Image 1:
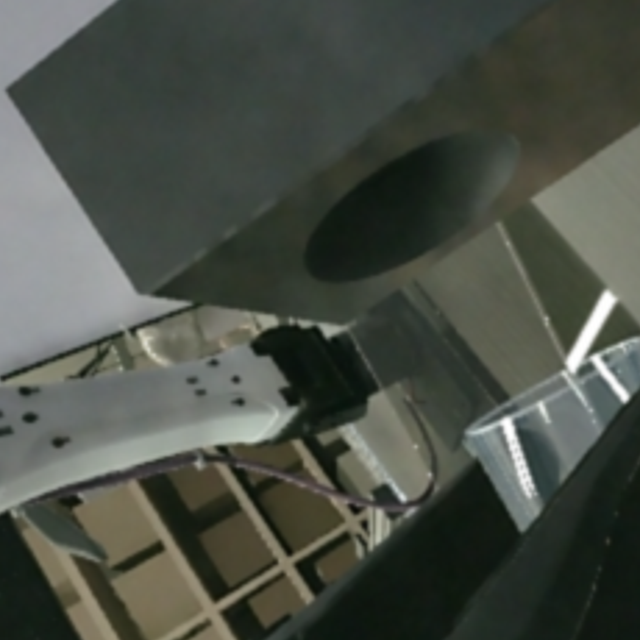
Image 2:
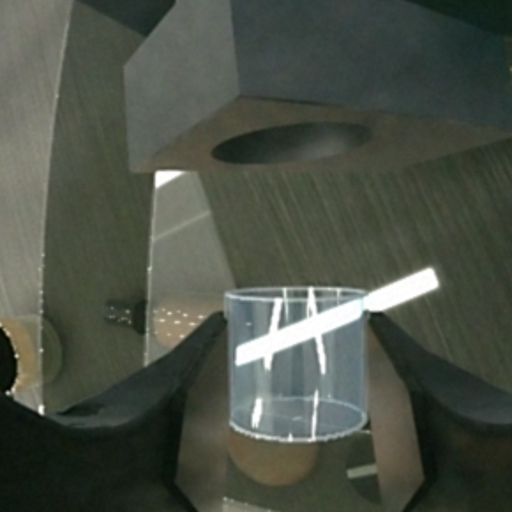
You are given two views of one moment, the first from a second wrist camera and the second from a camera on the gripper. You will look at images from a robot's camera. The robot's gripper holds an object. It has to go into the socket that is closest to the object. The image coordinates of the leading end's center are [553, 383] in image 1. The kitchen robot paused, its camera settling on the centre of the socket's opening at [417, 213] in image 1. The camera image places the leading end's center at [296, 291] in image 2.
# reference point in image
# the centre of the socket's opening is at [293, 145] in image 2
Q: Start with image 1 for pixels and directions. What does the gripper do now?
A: Swing the object's rear end 3.9 degrees right and 5.7 degrees to the near side, pivoting on its leading end. Shift the object 4.3 mm left and 10.2 mm to the near side. Then guide it straight in.
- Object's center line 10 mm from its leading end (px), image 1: [577, 429]
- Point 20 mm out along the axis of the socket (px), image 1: [480, 312]
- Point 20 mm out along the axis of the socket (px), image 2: [303, 224]
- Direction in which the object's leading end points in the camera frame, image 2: [0.00, -1.00, 0.01]
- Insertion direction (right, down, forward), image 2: [-0.12, -0.99, 0.04]
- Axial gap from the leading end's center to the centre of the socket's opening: 36.8 mm
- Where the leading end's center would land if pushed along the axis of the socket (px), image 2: [280, 156]
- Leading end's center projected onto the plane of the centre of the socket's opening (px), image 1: [448, 218]
